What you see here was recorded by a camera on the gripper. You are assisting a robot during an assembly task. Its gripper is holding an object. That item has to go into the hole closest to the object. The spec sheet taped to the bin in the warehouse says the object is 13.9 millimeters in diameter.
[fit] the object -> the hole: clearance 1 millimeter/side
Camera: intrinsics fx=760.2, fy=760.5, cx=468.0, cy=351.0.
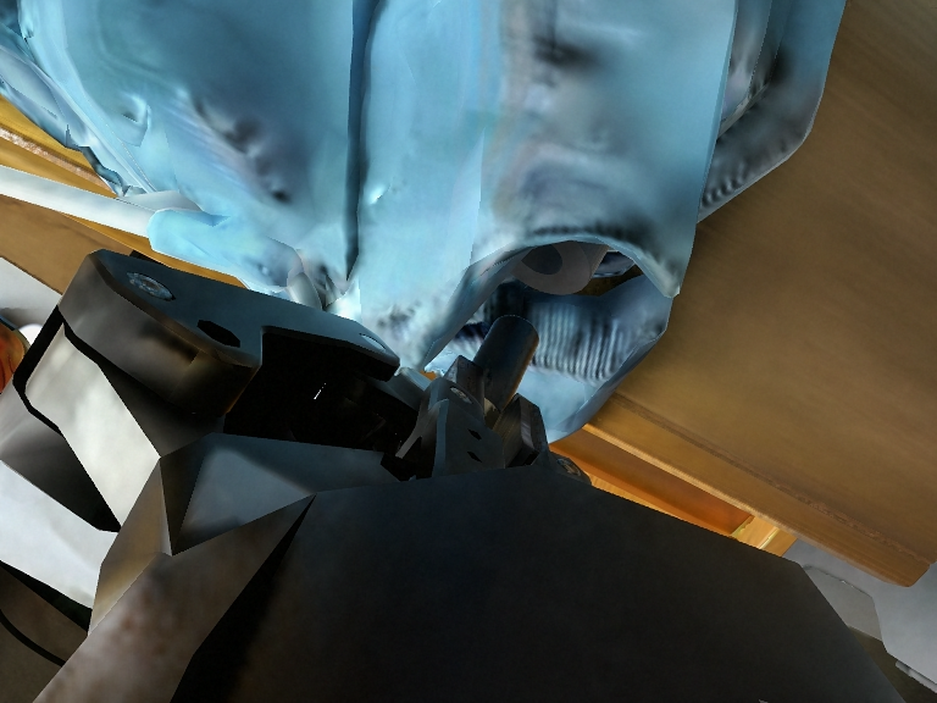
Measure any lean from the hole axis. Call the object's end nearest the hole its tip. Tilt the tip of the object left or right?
Right

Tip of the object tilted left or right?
Left

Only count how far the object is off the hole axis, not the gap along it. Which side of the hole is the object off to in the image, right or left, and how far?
Right, 6.8 mm

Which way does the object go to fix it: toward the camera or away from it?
Away from the camera, 2.7 mm.

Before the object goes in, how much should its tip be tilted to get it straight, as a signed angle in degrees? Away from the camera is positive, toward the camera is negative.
-15°

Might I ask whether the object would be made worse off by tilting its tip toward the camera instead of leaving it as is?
No

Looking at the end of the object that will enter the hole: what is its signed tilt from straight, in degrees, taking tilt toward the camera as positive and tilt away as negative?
-15°
